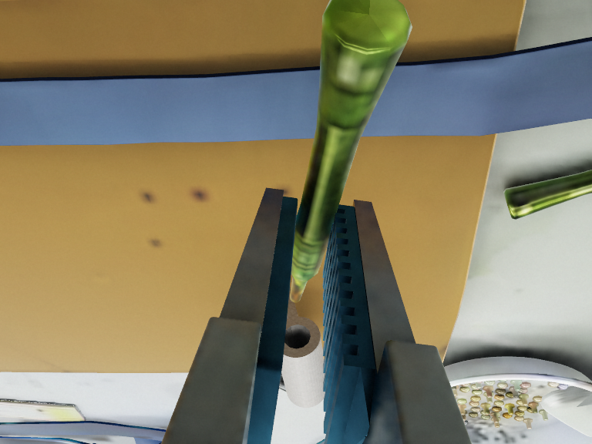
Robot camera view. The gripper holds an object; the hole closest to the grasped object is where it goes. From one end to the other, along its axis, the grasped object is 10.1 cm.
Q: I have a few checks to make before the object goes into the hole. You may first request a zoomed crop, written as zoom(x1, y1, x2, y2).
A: zoom(240, 194, 490, 444)
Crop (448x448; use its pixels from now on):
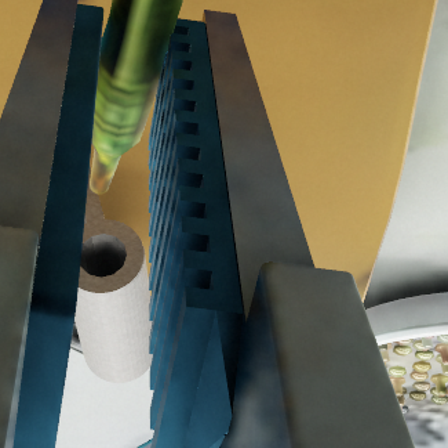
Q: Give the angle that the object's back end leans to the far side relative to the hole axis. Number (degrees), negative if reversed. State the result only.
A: -17
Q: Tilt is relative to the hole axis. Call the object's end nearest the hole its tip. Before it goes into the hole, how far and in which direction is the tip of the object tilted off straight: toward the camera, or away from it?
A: 17° away from the camera
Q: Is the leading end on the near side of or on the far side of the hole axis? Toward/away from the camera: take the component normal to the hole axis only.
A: near side
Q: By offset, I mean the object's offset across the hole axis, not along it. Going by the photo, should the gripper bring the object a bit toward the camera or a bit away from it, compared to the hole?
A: A bit away from the camera, 5.1 mm.
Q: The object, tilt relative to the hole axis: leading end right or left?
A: left
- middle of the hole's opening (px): x=102, y=255
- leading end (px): x=99, y=184
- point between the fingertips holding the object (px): x=131, y=71
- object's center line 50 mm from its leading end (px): x=137, y=39
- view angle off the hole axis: 31 degrees
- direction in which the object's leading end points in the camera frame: [-0.08, 0.45, 0.89]
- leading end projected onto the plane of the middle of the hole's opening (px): x=115, y=278
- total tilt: 19 degrees
